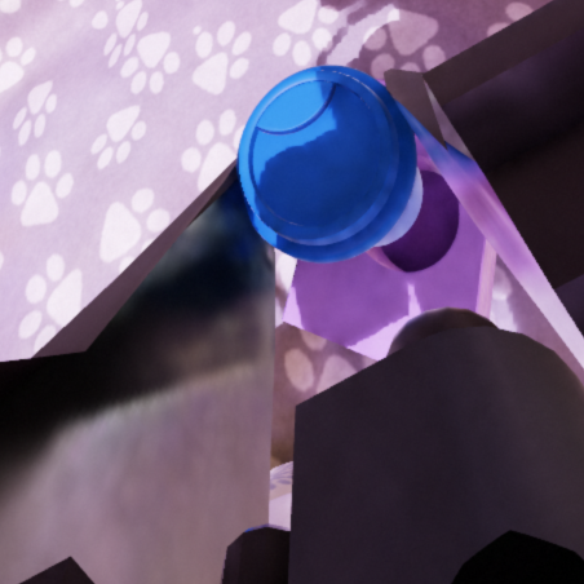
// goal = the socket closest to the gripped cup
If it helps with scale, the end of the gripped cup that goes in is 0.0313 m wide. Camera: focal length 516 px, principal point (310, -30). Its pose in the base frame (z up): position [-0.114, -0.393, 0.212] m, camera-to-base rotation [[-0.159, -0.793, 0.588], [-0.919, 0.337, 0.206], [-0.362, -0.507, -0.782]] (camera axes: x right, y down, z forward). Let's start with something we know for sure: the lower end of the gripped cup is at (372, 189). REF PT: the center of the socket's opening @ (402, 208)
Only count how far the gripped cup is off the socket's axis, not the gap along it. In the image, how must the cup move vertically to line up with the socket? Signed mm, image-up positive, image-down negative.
-1 mm

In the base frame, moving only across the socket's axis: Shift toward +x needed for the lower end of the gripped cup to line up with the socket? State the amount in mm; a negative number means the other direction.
-2

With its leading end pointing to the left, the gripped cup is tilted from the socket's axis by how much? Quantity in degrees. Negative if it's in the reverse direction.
0

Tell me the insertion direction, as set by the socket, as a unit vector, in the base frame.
[0.00, 0.00, -1.00]

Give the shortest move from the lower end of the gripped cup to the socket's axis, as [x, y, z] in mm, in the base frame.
[-1.8, -2.1, 0.0]

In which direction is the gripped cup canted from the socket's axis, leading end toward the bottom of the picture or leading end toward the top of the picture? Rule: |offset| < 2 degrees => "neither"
neither

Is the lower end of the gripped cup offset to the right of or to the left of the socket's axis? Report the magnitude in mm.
2 mm left

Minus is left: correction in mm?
2 mm
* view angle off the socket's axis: 14 degrees
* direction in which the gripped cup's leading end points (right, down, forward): [0.36, 0.51, 0.78]
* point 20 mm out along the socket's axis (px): (386, 197)
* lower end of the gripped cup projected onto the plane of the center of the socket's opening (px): (394, 203)
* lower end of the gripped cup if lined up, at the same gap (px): (381, 194)
